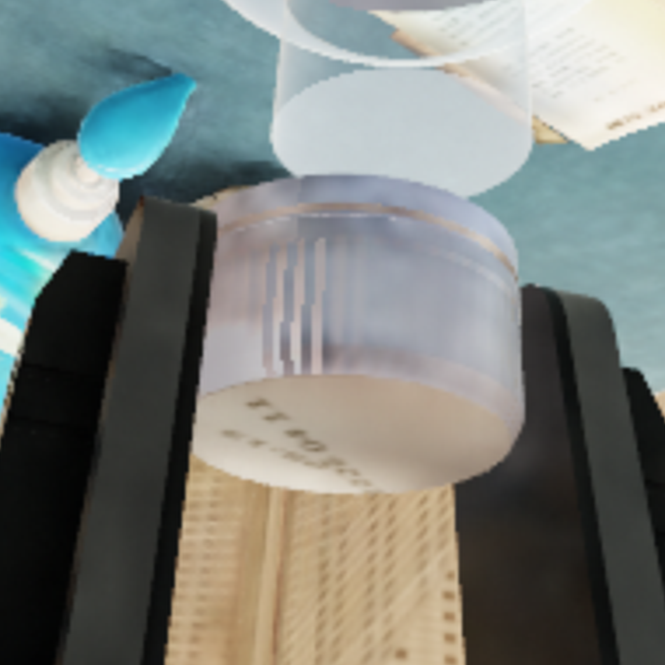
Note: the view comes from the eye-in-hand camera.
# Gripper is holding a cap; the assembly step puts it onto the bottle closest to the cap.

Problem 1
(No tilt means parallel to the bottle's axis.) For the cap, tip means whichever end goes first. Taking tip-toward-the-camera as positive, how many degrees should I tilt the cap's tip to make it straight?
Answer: 3 degrees
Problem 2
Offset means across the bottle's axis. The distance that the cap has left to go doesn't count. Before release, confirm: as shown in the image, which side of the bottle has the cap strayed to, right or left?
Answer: Left
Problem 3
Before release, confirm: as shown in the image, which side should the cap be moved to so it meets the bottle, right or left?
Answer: Right
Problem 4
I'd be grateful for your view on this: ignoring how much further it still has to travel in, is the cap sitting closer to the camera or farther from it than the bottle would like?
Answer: farther
